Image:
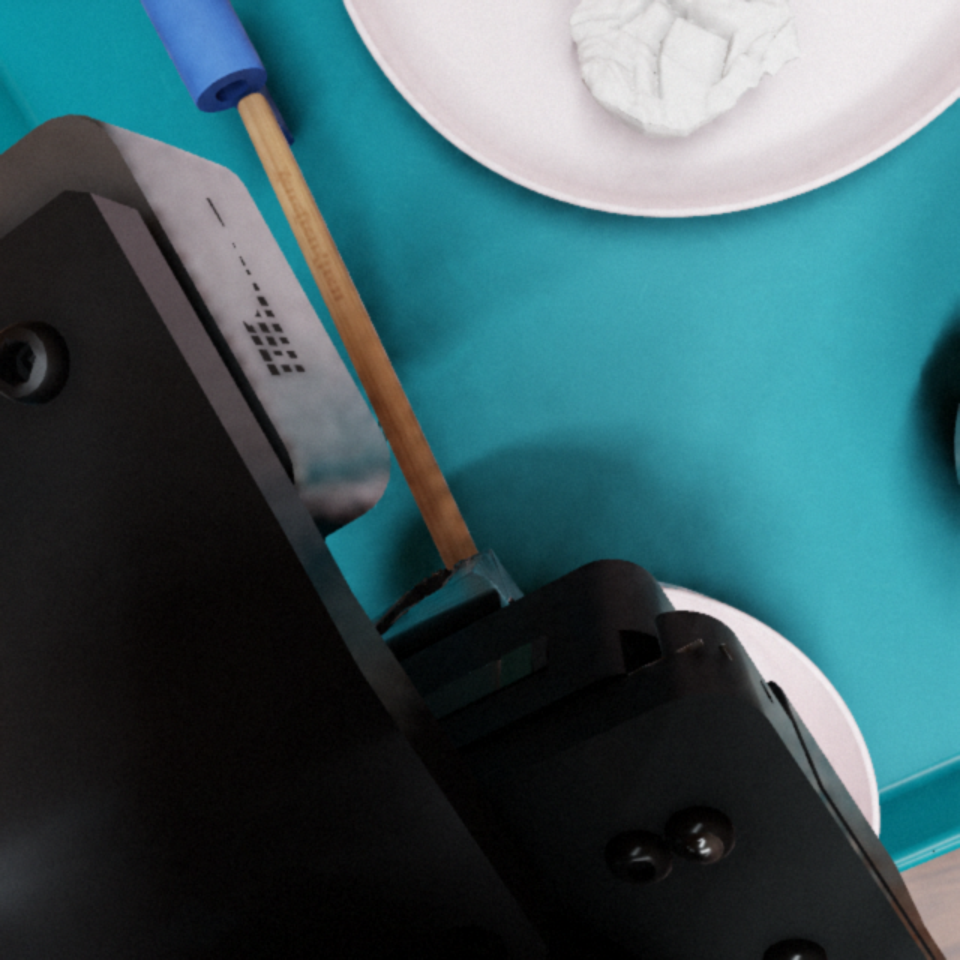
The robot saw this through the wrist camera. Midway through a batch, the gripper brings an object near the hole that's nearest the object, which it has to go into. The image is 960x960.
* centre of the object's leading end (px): (251, 102)
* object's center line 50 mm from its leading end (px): (333, 280)
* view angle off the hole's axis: 68.2°
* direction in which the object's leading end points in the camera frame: [-0.42, -0.88, 0.24]
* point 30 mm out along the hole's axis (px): (294, 209)
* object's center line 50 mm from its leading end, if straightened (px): (353, 295)
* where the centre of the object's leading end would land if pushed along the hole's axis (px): (244, 89)
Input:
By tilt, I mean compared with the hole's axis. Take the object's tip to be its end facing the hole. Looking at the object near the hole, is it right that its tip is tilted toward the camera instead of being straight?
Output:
No
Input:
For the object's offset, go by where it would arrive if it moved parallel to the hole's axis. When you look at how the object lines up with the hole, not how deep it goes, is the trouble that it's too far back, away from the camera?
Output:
Yes
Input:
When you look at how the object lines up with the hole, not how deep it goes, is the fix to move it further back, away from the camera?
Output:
No
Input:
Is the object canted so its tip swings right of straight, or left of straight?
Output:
Right
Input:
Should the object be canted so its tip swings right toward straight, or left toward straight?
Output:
Left
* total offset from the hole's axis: 3 mm
